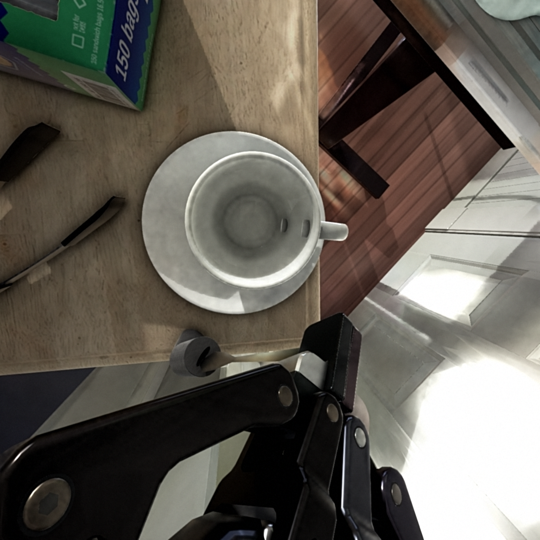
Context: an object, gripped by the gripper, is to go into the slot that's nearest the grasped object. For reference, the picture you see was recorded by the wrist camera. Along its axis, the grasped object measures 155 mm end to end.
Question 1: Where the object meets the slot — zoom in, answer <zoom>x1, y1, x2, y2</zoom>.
<zoom>160, 310, 260, 410</zoom>
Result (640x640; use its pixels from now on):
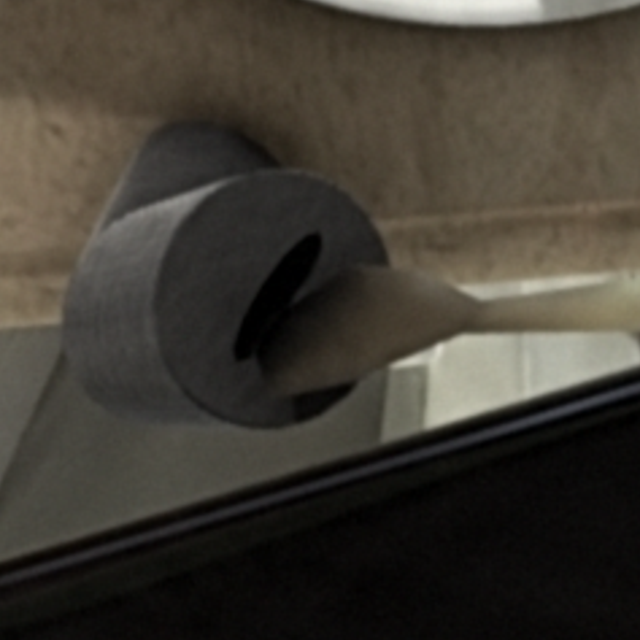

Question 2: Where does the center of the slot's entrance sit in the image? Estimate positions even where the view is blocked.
[278, 295]

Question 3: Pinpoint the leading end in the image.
[272, 334]

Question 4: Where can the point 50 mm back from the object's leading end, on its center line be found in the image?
[425, 321]

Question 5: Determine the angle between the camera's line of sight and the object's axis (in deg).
19 degrees

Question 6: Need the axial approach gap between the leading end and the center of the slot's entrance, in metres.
0.0048 m

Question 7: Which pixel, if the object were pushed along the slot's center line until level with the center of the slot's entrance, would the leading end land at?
[259, 335]

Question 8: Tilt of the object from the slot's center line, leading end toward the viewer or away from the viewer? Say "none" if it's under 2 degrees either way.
none

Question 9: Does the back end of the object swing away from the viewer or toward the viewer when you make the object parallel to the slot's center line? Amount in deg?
0 degrees

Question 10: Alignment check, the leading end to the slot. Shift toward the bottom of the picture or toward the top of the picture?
up

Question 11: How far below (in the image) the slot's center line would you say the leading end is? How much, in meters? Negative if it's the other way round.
0.0047

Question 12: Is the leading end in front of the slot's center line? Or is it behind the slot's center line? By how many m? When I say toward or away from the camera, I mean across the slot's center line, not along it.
in front, 0.0029 m
